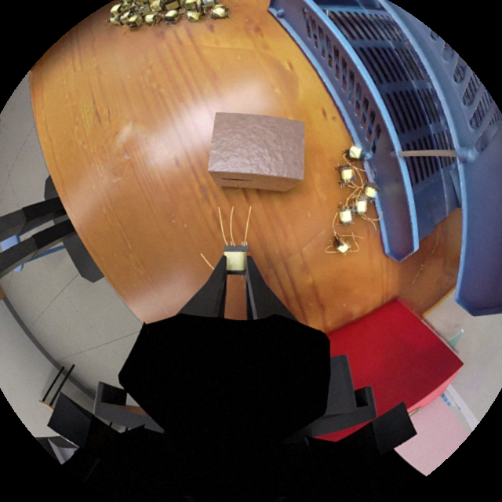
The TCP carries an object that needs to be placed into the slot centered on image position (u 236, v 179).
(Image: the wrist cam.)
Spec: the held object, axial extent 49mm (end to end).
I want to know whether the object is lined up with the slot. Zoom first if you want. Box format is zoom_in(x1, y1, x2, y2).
zoom_in(160, 170, 320, 330)
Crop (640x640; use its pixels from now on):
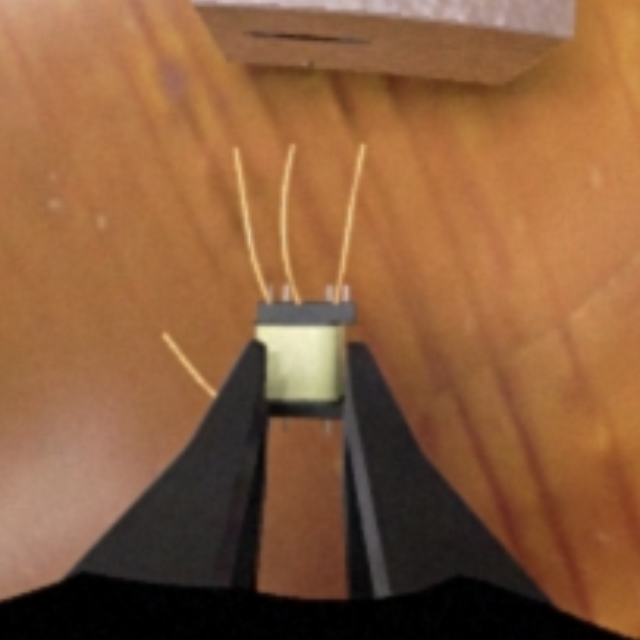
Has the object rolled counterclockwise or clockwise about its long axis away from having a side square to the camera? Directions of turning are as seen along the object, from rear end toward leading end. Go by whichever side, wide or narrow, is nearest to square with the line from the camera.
Counterclockwise
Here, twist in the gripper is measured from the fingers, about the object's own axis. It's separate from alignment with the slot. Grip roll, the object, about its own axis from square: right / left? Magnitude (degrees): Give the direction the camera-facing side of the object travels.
11 degrees left
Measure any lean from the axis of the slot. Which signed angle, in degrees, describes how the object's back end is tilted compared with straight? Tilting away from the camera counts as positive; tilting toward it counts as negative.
-8°
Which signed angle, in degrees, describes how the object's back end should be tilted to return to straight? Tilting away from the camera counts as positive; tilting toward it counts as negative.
+8°
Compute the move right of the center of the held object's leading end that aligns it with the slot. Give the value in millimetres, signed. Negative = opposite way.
-0.4
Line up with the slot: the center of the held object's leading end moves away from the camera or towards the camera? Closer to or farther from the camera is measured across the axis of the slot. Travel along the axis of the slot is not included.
Away
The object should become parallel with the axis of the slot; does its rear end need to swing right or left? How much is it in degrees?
3 degrees left
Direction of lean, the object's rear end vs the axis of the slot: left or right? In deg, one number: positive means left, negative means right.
-3
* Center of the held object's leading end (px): (298, 145)
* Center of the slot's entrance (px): (304, 37)
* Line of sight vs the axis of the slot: 77 degrees
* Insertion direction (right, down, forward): [0.08, -0.99, -0.13]
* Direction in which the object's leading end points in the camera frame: [0.01, -1.00, 0.00]
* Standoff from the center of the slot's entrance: 20.9 mm
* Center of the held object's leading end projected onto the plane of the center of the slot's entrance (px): (308, 25)
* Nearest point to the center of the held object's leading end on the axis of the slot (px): (295, 149)
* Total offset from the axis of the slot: 9.9 mm
